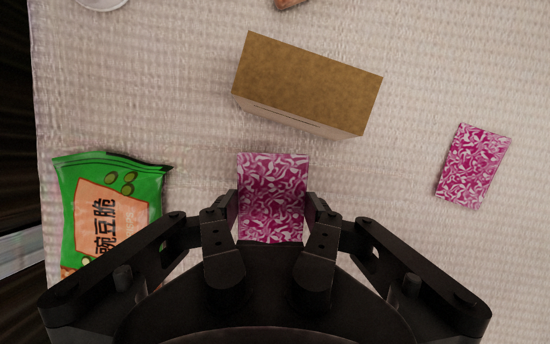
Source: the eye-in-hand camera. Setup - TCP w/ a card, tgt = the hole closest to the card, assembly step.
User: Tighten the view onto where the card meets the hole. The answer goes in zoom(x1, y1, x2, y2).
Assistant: zoom(150, 60, 400, 310)
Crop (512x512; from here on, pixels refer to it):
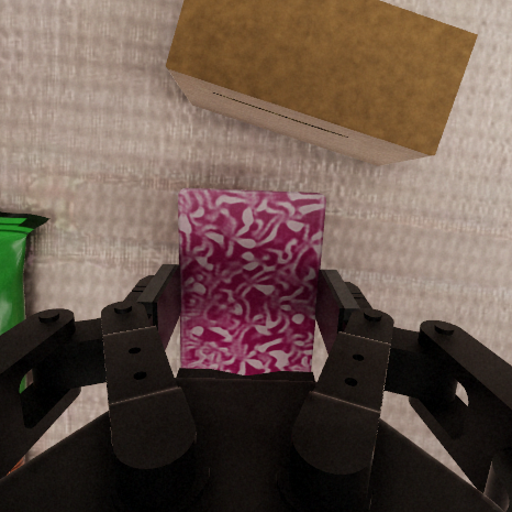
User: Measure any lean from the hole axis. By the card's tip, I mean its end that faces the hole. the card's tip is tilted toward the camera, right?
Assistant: yes
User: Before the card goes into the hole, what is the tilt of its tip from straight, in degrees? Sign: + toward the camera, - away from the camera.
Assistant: +10°
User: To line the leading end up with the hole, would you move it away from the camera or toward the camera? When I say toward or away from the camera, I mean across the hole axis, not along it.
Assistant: Away
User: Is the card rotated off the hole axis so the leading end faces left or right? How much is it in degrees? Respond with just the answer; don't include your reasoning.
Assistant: Left, 15°
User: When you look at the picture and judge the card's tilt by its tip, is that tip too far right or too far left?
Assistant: The tip is too far left.
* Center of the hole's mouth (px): (280, 115)
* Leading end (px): (252, 190)
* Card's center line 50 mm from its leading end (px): (248, 309)
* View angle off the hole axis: 78°
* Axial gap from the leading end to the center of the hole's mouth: 32 mm
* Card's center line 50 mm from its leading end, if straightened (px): (214, 312)
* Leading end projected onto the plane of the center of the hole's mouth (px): (278, 107)
